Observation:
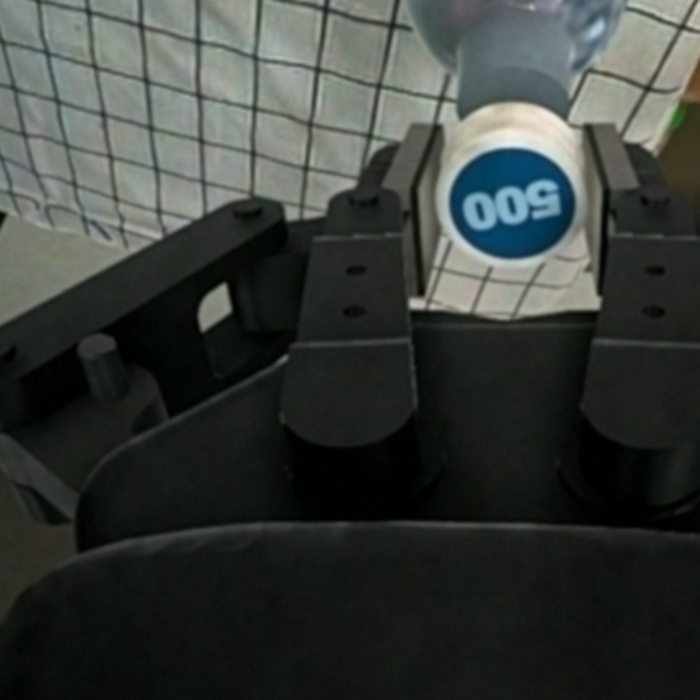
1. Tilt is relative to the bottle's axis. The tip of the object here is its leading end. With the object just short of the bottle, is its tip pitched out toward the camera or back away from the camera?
Back away from the camera

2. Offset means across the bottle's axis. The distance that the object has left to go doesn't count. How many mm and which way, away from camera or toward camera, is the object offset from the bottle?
9 mm away from the camera.

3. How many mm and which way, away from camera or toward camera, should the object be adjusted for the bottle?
9 mm toward the camera.
